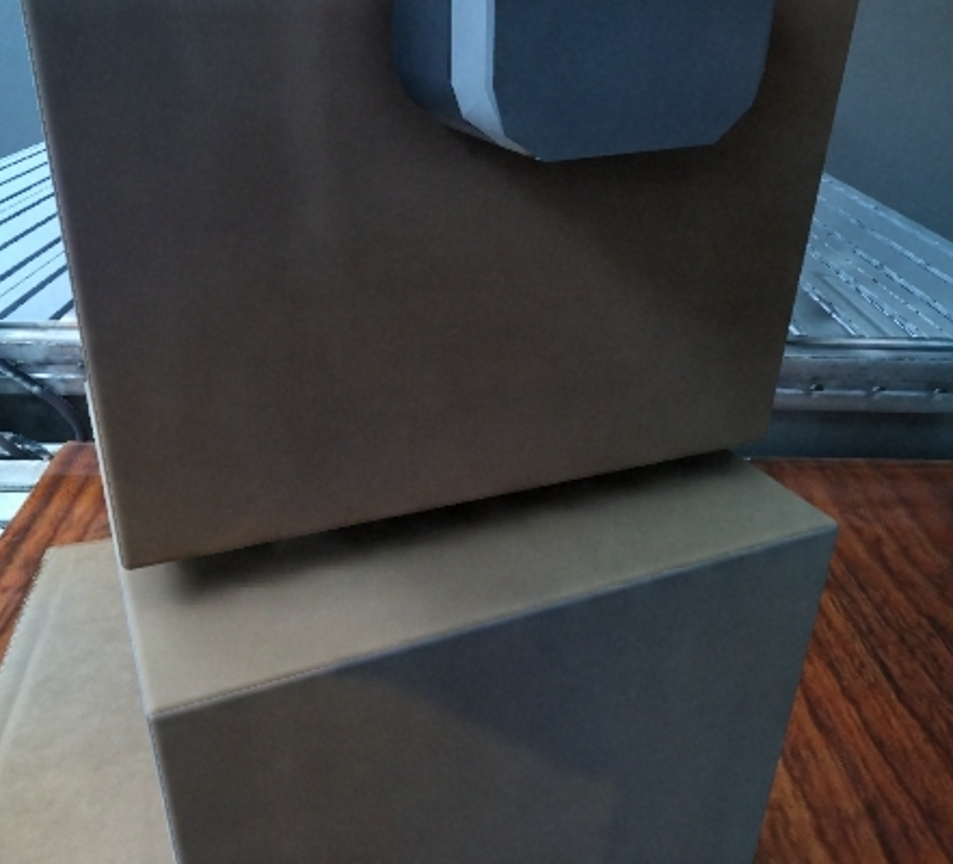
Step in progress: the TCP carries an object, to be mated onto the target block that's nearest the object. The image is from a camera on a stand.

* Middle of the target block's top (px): (408, 439)
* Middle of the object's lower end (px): (376, 370)
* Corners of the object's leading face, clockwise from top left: (79, 315), (500, 270), (767, 443), (121, 576)
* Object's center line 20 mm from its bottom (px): (374, 192)
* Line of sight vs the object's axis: 66.3 degrees
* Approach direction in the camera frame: [0.00, 0.89, 0.47]
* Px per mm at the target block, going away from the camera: 4.5
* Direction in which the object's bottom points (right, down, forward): [-0.02, 0.89, 0.46]
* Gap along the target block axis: 3.3 mm
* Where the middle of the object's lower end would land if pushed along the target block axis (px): (377, 396)
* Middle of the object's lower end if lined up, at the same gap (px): (408, 411)
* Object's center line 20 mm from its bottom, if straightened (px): (371, 192)

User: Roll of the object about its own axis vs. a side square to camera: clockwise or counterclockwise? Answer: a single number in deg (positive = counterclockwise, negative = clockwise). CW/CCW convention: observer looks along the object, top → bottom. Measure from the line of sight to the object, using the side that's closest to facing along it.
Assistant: 19.0

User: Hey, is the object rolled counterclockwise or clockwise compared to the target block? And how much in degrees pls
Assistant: 0.7 degrees clockwise

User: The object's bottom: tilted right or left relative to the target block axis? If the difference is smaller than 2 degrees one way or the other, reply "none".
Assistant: none

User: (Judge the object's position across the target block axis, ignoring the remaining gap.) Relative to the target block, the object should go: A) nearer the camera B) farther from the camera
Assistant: A
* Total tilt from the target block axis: 1.0 degrees
